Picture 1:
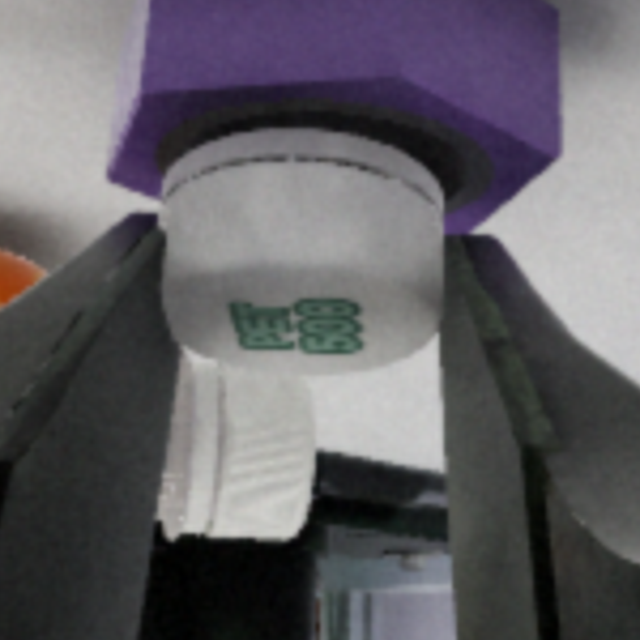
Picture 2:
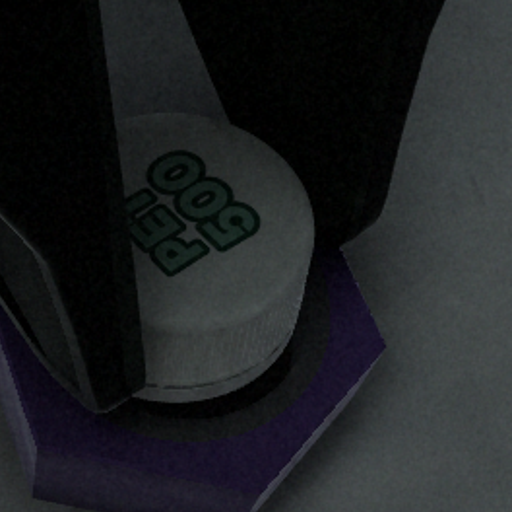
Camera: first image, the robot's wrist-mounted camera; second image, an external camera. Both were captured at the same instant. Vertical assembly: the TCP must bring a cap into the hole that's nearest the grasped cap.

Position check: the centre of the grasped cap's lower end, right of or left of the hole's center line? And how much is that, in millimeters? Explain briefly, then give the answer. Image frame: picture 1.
Leading end at [302, 201], hole at [324, 171]
Gap along the axis ≈ 3.7 mm
Pushed straight in, it lands at [304, 169]
Its miss has a component of 19.9 px left
Scale that way ≈ 9.25 px/mm
Offset = 19.9 / 9.25 = 2.2 mm
Answer: left, 2.2 mm

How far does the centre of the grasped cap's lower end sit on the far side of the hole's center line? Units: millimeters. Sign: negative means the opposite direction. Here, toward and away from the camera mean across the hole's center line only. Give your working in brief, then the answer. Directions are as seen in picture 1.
Picture 1: leading end at [302, 201], hole at [324, 171]
Picture 2: leading end at [170, 291], hole at [182, 299]
Let g be the gap along the axis, d the offset away from picture 1's camera, and s the offset to the right in picture 1
s ≈ -2.1 mm
In picture 1 it looks 3.3 mm out along the axis: 0.93 g + 0.37 d = 3.3
In picture 2 it looks -1.6 mm across the axis (right is positive): 0.76 d + 0.65 s = -1.6
Solving: g = 3.7 mm, d = -0.3 mm
Answer: -0.3

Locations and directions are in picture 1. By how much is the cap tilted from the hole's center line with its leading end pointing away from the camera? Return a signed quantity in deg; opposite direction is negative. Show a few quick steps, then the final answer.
If it were straight, the cap would be seen about 69° from end-on
It's seen about 62° from end-on
Its rear end leans 69 - 62 = 7° closer to the camera, so its leading end points farther from the camera
Answer: 7
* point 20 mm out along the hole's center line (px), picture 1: [315, 350]
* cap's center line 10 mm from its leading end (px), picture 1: [298, 286]
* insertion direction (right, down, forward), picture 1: [0.03, -0.91, 0.41]
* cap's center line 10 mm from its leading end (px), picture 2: [176, 238]
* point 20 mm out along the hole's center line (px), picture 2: [209, 210]
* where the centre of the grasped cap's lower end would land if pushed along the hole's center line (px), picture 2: [166, 305]

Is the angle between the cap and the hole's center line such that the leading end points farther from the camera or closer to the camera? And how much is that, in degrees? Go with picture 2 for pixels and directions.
closer, 5 degrees
